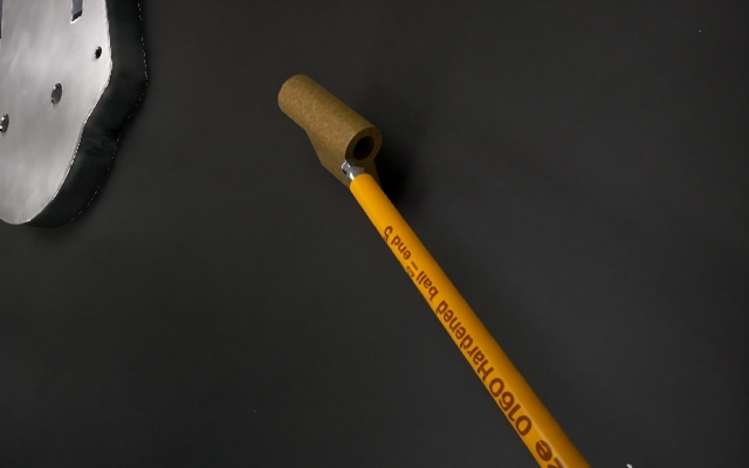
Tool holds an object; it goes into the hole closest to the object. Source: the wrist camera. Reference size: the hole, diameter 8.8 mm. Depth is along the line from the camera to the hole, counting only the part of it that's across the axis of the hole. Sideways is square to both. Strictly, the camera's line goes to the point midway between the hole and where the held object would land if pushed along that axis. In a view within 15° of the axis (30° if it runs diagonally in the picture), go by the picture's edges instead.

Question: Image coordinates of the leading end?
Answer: (346, 163)
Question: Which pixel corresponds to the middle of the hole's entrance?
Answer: (363, 148)
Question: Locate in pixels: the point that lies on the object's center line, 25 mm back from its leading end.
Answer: (381, 210)
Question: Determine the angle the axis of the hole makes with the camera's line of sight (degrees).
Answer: 51
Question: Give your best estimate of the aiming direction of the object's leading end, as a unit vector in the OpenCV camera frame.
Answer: [-0.42, -0.61, 0.67]
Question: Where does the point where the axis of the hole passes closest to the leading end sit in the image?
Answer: (369, 152)
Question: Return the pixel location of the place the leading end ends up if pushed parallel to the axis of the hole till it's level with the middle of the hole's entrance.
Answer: (340, 158)
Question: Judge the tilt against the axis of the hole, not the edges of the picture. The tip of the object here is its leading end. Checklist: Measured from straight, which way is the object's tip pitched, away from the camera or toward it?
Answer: The tip is pitched 11° away from the camera.
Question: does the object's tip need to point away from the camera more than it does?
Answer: no
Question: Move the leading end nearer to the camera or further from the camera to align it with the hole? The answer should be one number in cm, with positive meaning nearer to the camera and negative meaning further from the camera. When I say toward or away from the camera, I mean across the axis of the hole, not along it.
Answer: -0.56
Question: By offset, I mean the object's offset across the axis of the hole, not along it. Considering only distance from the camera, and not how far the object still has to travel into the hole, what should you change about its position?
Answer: Move it farther from the camera
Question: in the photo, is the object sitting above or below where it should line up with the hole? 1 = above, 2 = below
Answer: 2
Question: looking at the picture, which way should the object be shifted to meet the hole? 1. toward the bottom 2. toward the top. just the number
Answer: 2
